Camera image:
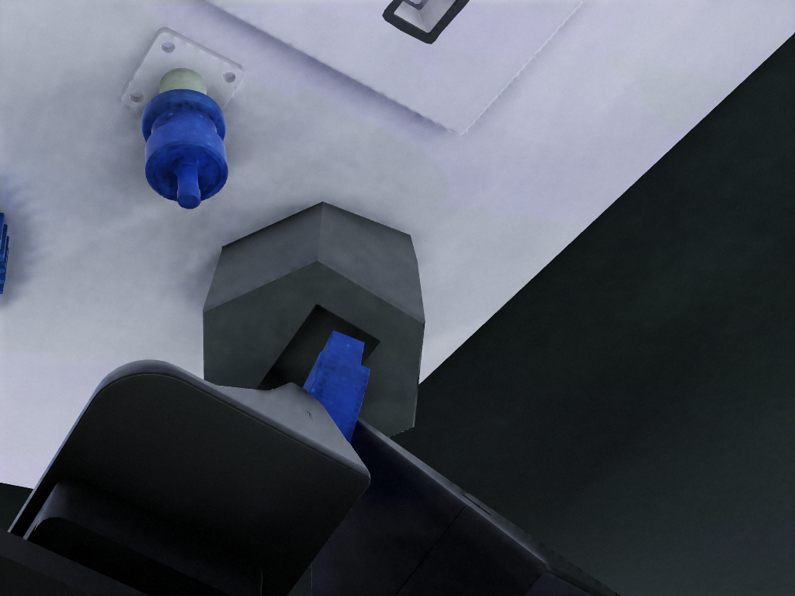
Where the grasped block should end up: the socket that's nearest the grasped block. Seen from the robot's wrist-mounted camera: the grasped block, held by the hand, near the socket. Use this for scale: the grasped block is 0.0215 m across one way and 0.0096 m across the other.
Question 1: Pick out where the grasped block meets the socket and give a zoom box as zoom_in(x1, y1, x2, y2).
zoom_in(190, 190, 500, 500)
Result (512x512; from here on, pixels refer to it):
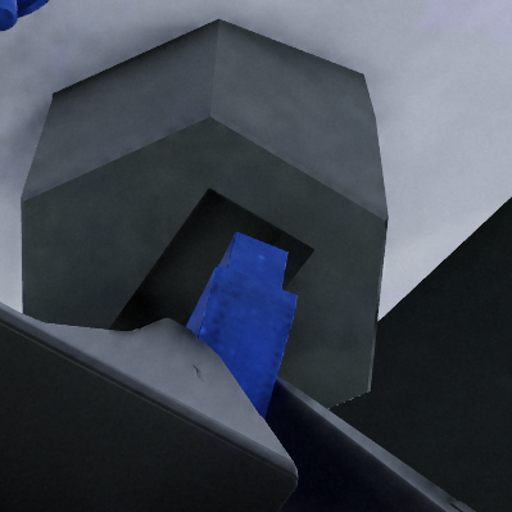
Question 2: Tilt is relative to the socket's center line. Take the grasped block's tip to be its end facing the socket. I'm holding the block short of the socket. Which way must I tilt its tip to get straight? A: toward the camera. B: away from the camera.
B
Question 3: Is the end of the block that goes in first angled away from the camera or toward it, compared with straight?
toward
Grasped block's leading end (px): (232, 298)
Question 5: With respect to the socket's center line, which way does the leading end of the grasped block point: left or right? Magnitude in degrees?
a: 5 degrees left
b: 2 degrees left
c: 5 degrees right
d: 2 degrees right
c
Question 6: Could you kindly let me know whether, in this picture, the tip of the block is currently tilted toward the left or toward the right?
The tip is tilted toward the right.
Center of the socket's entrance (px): (201, 300)
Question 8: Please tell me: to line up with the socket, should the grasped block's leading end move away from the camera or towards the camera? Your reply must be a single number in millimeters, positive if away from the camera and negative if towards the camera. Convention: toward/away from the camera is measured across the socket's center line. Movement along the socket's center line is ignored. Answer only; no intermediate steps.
4.1
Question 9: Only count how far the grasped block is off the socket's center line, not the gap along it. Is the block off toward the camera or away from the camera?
toward the camera
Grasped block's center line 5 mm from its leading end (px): (226, 325)
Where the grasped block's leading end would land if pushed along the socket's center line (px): (233, 273)
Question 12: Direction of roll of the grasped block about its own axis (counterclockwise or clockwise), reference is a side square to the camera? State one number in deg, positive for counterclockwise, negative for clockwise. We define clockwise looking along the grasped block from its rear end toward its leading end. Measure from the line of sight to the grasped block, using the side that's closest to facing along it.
-13
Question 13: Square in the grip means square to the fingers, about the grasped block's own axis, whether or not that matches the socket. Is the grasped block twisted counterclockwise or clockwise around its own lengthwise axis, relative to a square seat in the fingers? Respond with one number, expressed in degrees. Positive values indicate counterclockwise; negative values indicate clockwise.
10
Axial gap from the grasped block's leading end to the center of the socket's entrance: 5.9 mm
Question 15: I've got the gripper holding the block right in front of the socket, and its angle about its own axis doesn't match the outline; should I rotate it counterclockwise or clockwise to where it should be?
Rotate it 10° clockwise.
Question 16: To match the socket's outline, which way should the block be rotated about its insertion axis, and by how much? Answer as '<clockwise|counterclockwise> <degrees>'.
clockwise 10
